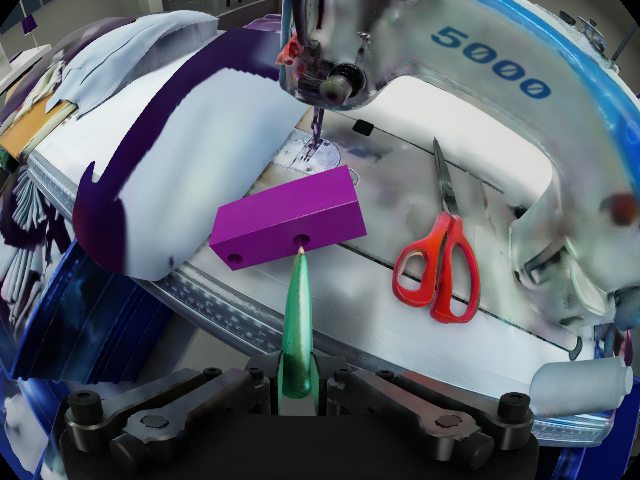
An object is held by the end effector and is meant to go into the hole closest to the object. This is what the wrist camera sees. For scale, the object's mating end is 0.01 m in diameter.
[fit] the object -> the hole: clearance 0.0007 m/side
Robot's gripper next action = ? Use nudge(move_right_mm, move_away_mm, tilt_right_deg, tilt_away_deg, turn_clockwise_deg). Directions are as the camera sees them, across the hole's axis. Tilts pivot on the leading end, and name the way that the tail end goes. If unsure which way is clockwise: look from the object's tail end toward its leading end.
nudge(0.5, -3.7, 5, -7, 0)

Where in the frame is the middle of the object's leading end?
(301, 246)

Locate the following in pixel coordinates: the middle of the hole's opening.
(301, 240)

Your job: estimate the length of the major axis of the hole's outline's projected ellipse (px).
18 px

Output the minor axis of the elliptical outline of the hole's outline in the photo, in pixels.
12 px

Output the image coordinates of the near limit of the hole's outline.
(301, 234)

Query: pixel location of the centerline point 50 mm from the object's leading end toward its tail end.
(298, 319)

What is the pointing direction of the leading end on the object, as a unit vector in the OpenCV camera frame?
[0.00, -0.82, 0.57]

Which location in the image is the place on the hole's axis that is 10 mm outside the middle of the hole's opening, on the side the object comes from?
(302, 252)

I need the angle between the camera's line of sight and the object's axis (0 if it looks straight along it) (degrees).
57 degrees

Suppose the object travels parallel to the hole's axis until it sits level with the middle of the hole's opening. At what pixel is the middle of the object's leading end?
(301, 244)
